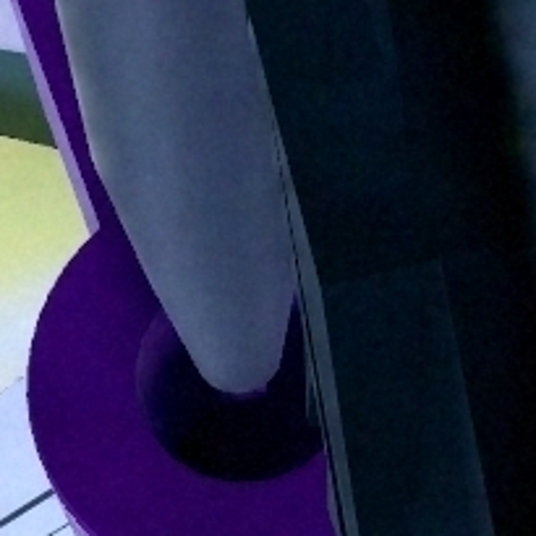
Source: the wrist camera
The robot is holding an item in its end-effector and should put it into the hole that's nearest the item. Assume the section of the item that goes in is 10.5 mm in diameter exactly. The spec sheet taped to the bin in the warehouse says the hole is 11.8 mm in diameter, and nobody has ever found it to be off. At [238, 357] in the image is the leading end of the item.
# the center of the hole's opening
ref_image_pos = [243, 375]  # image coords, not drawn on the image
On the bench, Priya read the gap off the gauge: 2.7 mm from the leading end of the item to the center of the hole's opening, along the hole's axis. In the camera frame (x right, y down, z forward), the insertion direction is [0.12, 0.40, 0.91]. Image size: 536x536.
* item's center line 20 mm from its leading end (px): [206, 155]
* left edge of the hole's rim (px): [135, 393]
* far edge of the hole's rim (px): [225, 272]
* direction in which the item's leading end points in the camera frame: [0.14, 0.57, 0.81]
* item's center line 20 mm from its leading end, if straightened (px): [216, 230]
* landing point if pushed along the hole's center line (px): [241, 371]
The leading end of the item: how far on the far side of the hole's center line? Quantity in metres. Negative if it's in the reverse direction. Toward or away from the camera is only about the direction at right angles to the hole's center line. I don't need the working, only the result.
0.0002
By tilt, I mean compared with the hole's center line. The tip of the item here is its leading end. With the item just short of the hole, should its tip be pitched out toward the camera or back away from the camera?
Back away from the camera
